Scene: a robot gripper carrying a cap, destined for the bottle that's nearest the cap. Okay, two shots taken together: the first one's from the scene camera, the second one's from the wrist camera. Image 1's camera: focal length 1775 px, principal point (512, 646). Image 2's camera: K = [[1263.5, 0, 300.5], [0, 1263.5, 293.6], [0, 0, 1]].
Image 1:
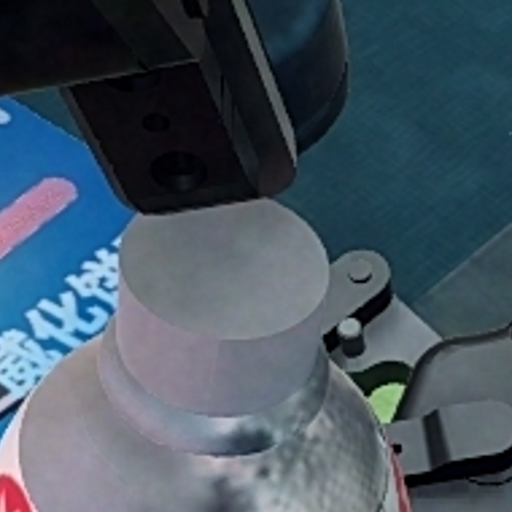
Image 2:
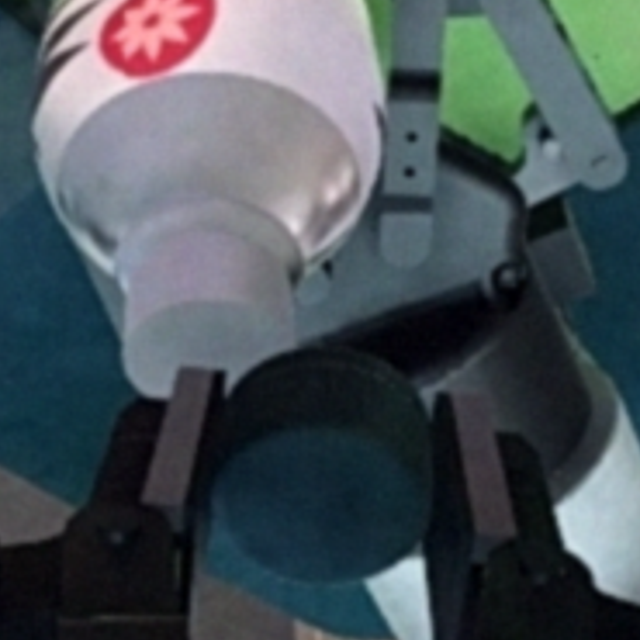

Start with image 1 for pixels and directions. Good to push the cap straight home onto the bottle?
No. Tilt the cap's tail end 13° right and 8° farther from the camera, pivoting on its leading end. Move the cap 2 mm right and 17 mm closer to the camera. Then guide it straight on.
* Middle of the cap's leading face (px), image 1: (226, 82)
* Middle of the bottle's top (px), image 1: (225, 260)
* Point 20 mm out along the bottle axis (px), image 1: (238, 140)
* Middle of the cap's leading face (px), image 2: (324, 431)
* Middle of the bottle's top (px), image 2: (209, 360)
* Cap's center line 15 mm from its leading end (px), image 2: (321, 499)
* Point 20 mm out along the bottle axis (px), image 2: (209, 464)
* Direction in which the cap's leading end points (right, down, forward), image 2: [0.04, -0.54, 0.84]
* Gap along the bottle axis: 14 mm
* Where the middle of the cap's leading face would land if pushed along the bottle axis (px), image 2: (319, 359)
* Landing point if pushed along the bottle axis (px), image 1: (218, 167)
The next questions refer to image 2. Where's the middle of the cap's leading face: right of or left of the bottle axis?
Right
